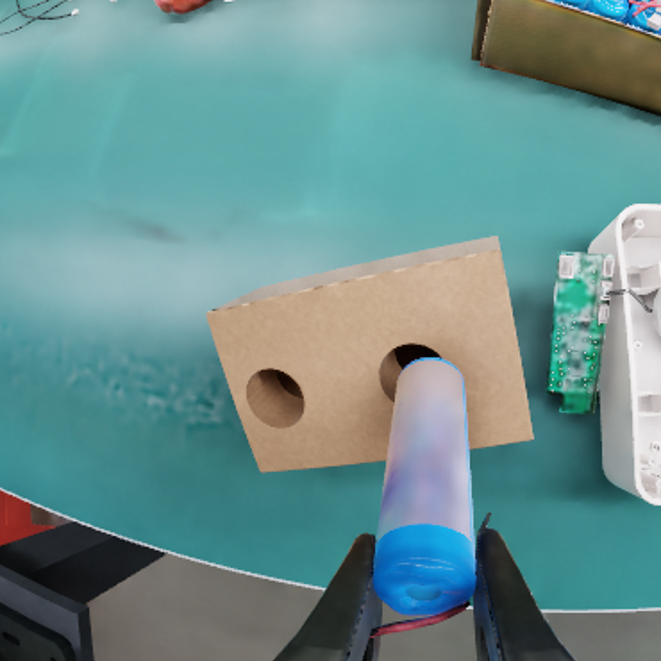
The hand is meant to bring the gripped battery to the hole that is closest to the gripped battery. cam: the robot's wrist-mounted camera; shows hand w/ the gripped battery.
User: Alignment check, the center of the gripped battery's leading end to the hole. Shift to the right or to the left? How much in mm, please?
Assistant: 5.1 mm left
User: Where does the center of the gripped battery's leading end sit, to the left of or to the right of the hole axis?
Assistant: right
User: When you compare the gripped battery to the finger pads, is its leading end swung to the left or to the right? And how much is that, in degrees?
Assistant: 0 degrees
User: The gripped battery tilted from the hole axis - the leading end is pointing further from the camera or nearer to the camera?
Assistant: nearer
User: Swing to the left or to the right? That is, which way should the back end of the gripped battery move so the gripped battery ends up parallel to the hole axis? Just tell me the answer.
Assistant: left
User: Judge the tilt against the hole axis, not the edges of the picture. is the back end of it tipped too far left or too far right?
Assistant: right
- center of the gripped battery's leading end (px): [430, 384]
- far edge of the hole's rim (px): [403, 407]
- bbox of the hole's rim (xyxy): [379, 343, 449, 409]
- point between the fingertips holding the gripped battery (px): [428, 549]
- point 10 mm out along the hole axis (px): [408, 391]
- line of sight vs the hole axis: 23 degrees
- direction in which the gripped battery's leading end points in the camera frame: [0.01, -0.47, 0.89]
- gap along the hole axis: 3.3 mm
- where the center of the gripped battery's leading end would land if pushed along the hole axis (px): [432, 379]
